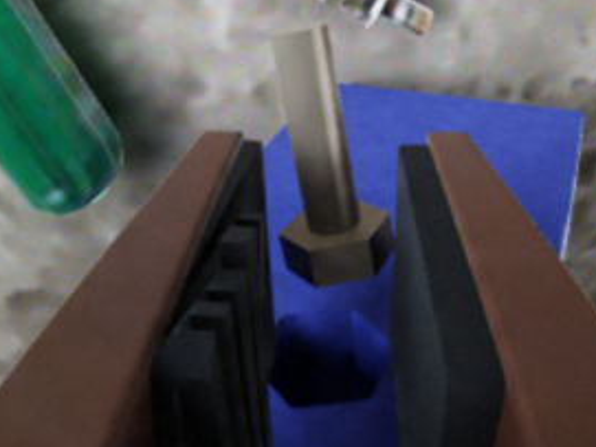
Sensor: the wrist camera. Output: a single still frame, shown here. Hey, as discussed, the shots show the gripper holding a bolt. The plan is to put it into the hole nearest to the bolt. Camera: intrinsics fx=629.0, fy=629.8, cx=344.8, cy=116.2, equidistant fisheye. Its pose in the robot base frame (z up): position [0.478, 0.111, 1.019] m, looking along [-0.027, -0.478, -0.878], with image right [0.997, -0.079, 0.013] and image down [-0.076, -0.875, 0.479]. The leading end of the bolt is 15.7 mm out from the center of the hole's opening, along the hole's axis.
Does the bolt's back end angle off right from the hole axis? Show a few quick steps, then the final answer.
Leading end at [341, 258]
20 mm back along its center line: [308, 86]
If it were straight, that would be at [323, 99]
The difference has a component of 12.5 px left
At about 10.21 px/mm, that's 12.5 / 10.21 = 1.2 mm
Its back end leans asin(1.2 / 20) = 3° that way, so its leading end points right
Answer: No
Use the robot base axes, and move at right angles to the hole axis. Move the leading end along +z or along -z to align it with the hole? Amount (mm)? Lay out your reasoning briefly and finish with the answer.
Move right ≈ -3.7 mm, along [0.99, 0.00, -0.10]
Move to the far side ≈ -0.4 mm, along [-0.10, 0.00, -0.99]
z: -3.7 × -0.1 + -0.4 × -0.99 = 0.8 mm
Answer: +z, 0.8 mm
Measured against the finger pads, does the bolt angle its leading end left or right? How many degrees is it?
Right, 10°
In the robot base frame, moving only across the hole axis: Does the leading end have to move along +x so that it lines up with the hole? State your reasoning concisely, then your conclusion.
Move right ≈ -3.7 mm, along [0.99, 0.00, -0.10]
Move to the far side ≈ -0.4 mm, along [-0.10, 0.00, -0.99]
x: -3.7 × 0.99 + -0.4 × -0.1 = -3.6 mm
Answer: No
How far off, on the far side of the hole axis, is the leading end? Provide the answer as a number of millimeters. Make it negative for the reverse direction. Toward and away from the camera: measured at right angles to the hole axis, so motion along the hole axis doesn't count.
0.4
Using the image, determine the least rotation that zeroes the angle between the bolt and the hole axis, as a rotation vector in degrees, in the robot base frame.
[13, 0, -5]
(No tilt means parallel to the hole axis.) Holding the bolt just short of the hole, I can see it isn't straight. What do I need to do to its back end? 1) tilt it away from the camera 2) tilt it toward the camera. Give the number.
2
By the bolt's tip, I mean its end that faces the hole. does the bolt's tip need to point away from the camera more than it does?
yes
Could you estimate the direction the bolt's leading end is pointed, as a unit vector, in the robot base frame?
[0.08, -0.97, 0.22]
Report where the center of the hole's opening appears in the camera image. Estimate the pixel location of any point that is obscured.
[323, 354]
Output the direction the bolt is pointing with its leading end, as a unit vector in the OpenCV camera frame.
[0.16, 0.95, 0.27]
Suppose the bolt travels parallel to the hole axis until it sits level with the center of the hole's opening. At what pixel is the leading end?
[351, 349]
